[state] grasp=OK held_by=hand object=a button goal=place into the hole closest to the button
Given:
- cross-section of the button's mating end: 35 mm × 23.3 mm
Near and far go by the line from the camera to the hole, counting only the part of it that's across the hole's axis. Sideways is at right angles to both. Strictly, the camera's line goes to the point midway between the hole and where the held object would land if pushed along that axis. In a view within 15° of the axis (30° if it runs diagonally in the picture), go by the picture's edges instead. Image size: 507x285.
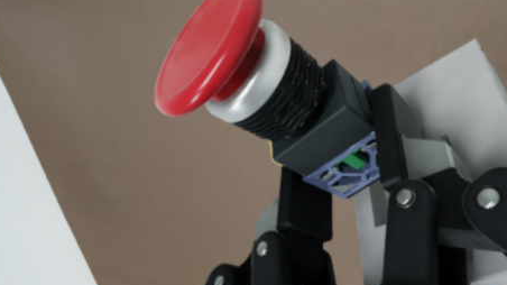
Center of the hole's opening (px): [410, 181]
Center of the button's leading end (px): [375, 157]
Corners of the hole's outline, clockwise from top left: [366, 170], [447, 133], [466, 194], [374, 228]
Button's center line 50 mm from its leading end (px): [281, 93]
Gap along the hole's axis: 1.4 mm
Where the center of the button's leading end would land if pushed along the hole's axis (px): [377, 158]
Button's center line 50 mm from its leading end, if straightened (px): [281, 95]
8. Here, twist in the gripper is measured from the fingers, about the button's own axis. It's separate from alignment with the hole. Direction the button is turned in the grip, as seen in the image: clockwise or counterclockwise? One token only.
counterclockwise
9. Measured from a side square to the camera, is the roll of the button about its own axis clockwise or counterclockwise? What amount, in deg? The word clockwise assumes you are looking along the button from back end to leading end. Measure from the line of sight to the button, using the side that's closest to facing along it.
Clockwise, 30°
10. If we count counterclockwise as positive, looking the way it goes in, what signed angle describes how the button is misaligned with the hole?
8°
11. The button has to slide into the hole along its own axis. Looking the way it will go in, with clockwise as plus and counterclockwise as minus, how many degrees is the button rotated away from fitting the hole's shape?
-8°
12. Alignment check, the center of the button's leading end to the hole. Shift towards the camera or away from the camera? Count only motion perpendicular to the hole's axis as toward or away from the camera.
Towards
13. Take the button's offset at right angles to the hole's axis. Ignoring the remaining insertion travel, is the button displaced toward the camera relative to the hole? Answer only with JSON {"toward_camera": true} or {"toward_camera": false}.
{"toward_camera": false}
